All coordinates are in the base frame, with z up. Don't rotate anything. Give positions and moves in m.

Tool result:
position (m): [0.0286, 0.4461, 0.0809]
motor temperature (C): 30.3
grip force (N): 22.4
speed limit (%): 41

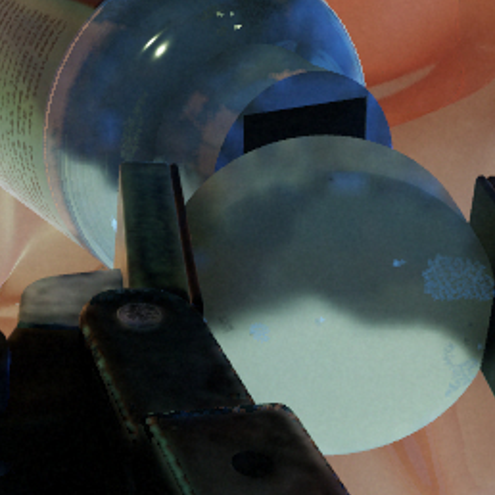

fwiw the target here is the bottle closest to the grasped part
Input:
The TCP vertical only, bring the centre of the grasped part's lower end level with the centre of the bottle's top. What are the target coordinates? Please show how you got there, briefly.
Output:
Now at [0.0286, 0.4461, 0.0809]
Move by [0.0000, 0.0000, -0.0208]
x: 0.0286 + 0.0000 = 0.0286
y: 0.4461 + 0.0000 = 0.4461
z: 0.0809 - 0.0208 = 0.0601
Answer: [0.0286, 0.4461, 0.0601]
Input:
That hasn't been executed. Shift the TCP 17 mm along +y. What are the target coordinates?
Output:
[0.0286, 0.4631, 0.0809]
